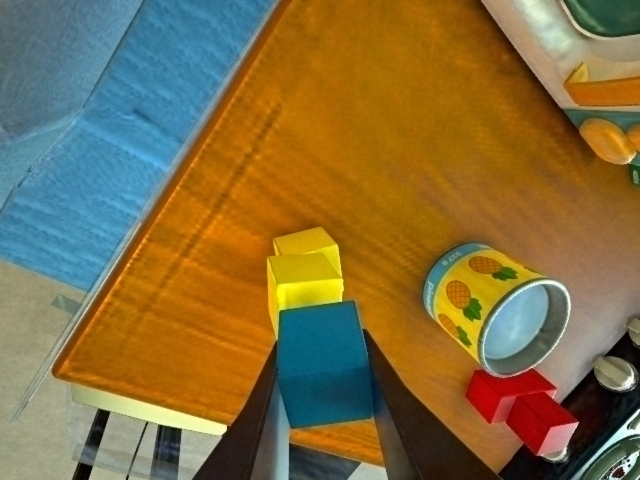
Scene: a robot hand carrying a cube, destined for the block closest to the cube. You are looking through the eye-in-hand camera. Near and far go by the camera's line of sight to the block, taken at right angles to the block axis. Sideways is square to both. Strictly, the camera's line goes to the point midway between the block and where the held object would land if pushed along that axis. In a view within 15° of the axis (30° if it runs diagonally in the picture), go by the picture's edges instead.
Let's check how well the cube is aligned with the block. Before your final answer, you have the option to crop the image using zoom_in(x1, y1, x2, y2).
zoom_in(200, 190, 430, 420)
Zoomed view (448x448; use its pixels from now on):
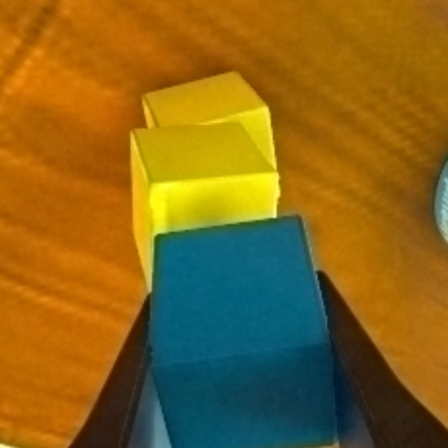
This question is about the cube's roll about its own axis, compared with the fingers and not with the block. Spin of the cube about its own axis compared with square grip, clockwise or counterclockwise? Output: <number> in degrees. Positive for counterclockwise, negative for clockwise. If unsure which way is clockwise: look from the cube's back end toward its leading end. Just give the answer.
1.2
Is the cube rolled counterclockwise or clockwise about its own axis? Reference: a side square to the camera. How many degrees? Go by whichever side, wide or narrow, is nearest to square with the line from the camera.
3.0 degrees counterclockwise
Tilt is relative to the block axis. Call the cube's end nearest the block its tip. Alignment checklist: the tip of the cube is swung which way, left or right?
right
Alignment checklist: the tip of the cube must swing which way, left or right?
left
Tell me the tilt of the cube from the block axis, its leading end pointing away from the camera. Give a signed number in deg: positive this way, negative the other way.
-5.2
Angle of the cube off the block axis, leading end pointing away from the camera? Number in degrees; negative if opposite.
-5.2
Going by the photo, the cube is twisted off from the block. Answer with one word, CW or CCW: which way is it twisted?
CCW
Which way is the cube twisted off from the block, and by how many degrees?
Counterclockwise, 10.3°
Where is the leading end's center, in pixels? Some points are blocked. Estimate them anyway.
(236, 275)
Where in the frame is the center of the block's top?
(215, 239)
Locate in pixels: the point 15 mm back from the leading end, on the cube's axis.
(242, 337)
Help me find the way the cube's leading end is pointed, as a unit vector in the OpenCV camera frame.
[-0.07, -0.53, 0.84]
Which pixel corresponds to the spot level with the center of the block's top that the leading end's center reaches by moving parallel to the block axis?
(218, 238)
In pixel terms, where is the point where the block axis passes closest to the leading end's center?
(233, 277)
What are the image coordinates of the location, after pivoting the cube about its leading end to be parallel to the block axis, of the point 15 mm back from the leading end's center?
(260, 325)
